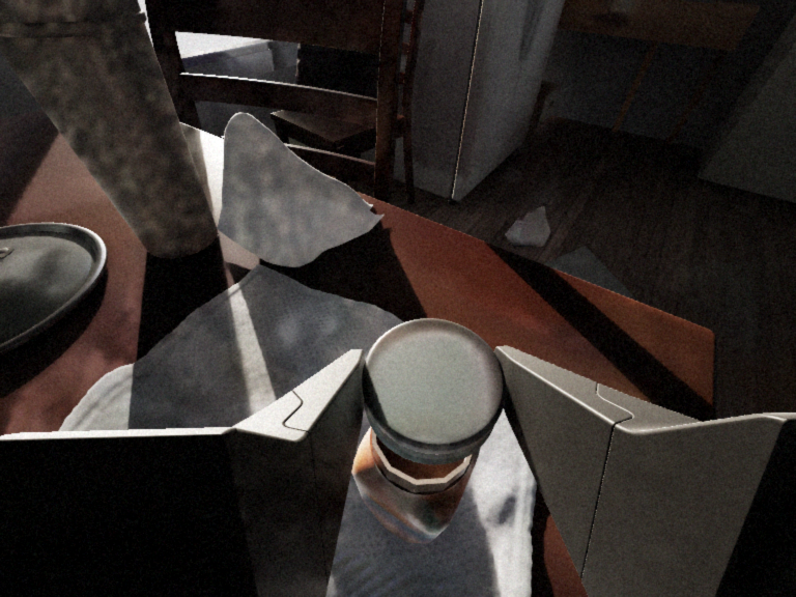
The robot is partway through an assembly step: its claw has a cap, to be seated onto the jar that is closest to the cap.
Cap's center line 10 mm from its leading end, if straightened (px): x=433, y=377

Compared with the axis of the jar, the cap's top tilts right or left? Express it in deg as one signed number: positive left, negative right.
1
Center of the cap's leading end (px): x=430, y=393
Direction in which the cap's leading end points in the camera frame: [-0.01, 0.65, 0.76]

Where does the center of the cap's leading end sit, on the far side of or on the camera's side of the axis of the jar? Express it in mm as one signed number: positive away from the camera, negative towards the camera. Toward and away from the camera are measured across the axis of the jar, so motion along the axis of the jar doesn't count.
4.6

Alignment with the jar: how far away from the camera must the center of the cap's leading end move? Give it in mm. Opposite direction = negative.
-4.6
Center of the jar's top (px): x=423, y=427
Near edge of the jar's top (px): x=412, y=483

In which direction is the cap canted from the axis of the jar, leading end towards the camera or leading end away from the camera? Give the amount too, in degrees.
3° away

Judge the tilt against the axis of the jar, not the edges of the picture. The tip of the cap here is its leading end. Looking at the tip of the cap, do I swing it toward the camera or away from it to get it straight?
Toward
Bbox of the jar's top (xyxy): [371, 380, 476, 485]
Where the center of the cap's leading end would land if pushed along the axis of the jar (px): x=426, y=414
